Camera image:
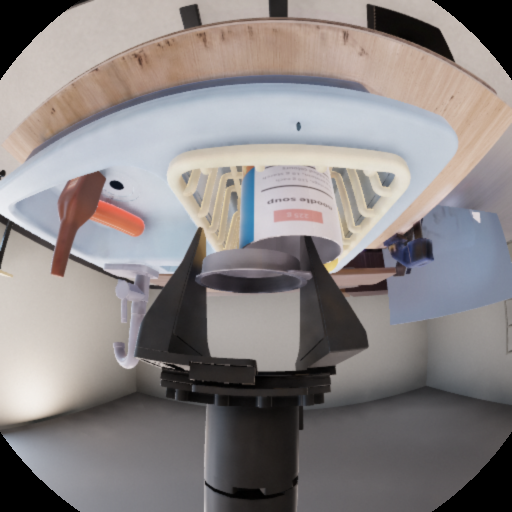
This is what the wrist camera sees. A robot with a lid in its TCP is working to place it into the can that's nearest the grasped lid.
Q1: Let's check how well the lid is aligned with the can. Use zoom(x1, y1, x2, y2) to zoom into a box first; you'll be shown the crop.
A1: zoom(150, 100, 450, 400)
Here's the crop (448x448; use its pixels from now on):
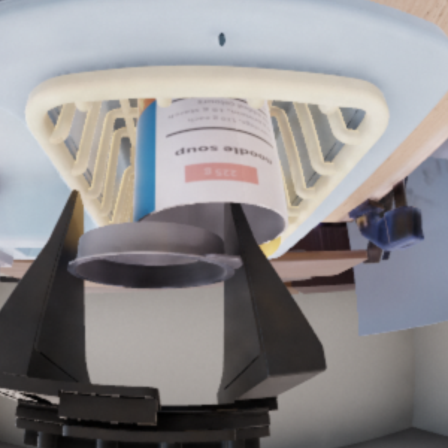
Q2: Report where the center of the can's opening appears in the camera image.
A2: x=210, y=232
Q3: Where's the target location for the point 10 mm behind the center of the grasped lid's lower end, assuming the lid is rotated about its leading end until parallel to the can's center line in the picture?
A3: x=151, y=271
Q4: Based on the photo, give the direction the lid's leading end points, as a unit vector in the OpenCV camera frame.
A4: [0.01, -0.95, 0.32]
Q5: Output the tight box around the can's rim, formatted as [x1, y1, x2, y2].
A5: [135, 201, 285, 252]
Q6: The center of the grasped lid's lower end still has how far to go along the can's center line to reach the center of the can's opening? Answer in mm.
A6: 4.7 mm
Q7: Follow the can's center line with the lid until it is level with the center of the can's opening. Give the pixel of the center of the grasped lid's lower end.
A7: x=151, y=236
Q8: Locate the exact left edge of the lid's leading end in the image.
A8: x=81, y=247
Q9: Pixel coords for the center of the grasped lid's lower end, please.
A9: x=151, y=247
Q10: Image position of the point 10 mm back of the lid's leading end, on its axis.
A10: x=151, y=271
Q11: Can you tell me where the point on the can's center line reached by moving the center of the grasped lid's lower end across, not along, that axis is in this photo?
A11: x=211, y=243
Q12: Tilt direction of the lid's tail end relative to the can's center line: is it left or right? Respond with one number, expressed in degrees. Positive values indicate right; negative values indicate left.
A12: 0
